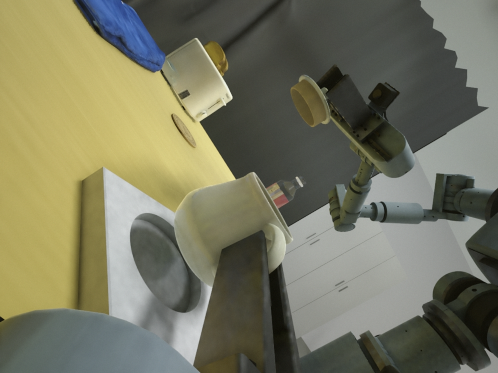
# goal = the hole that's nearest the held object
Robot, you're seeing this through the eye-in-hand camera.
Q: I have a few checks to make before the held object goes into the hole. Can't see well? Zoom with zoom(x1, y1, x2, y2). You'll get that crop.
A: zoom(90, 160, 300, 370)
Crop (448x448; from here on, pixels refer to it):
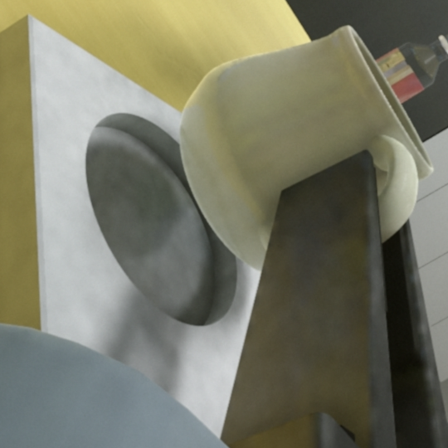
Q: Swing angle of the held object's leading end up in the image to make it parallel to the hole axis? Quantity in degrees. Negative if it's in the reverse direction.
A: -1
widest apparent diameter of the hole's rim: 233 px
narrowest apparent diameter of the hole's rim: 118 px
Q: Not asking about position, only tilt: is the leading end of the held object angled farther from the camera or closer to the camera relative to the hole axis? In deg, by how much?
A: 2° farther
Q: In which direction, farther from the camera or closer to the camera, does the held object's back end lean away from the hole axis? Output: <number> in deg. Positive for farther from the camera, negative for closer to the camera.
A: -2
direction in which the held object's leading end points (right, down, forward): [-0.86, 0.51, 0.11]
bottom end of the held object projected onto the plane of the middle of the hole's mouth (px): [189, 213]
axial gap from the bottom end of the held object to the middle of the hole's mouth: 19.5 mm
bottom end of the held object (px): [231, 188]
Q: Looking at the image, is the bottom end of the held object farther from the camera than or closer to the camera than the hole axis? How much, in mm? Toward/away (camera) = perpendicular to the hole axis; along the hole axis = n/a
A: 12.1 mm farther
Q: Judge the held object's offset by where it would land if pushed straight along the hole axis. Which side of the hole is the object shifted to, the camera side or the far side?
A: The far side, 12.1 mm.
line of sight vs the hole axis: 63°
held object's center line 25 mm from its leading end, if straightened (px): [286, 155]
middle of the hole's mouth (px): [170, 210]
